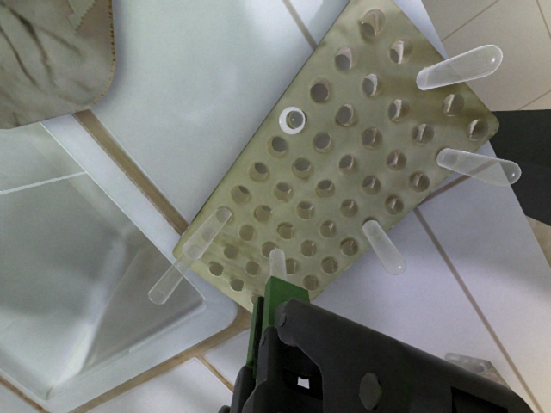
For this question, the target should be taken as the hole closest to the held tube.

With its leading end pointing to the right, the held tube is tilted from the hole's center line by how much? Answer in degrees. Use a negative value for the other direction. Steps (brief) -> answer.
Leading end at [276, 254]
20 mm back along its center line: [277, 270]
If it were straight, that would be at [274, 270]
The difference has a component of 3.6 px to the right
At about 1.48 px/mm, that's 3.6 / 1.48 = 2.4 mm
Its tail end leans asin(2.4 / 20) = 7° that way, so its leading end points to the left
Answer: -7
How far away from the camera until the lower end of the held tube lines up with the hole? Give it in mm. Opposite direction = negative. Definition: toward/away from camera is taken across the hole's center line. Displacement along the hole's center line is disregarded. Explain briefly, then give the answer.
Leading end at [276, 254], hole at [269, 250]
Gap along the axis ≈ 1.3 mm
Pushed straight in, it lands at [277, 253]
Its miss has a component of 1.3 px further from the camera
Scale that way ≈ 1.15 px/mm
Offset = 1.3 / 1.15 = 1.1 mm
Answer: -1.1
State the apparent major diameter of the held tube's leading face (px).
15
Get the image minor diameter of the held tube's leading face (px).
13
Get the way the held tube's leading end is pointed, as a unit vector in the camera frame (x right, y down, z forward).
[-0.03, -0.35, 0.94]
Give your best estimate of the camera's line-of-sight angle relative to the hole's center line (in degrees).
31
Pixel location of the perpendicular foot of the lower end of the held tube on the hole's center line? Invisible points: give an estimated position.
[269, 251]
